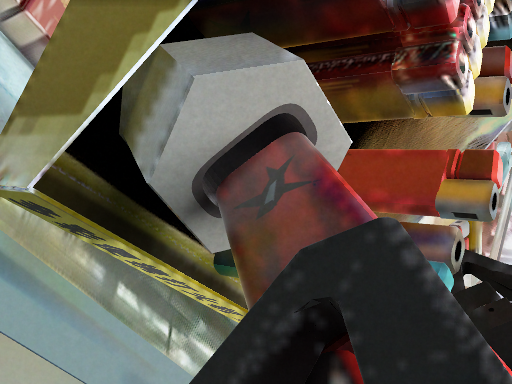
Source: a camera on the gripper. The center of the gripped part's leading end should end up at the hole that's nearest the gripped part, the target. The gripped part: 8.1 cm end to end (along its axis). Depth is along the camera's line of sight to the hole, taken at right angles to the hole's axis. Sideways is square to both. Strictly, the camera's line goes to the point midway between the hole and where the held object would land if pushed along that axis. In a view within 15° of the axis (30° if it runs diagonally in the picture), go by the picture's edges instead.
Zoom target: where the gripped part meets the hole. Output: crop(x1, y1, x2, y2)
crop(130, 20, 420, 310)
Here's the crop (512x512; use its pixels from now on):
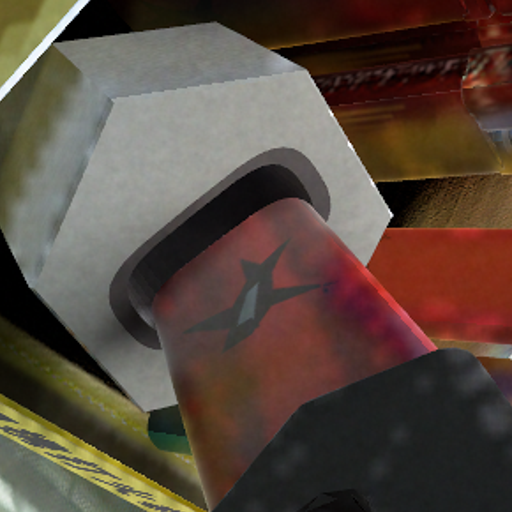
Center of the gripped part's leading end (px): (237, 268)
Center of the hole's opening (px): (222, 250)
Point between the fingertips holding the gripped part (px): (429, 442)
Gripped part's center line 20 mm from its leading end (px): (272, 333)
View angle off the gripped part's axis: 22°
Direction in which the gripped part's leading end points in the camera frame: [-0.17, -0.37, 0.91]
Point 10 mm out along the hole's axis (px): (251, 282)
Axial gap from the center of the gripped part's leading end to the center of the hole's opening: 5.7 mm
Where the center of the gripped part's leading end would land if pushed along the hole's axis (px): (220, 251)
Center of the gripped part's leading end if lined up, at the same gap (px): (238, 268)
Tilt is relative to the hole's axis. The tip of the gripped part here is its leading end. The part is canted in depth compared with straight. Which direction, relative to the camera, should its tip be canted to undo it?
Toward the camera
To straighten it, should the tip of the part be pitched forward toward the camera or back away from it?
The tip should be pitched forward toward the camera.
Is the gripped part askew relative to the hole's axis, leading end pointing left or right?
Right
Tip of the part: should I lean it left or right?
Left.
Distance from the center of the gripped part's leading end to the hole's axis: 0.2 mm
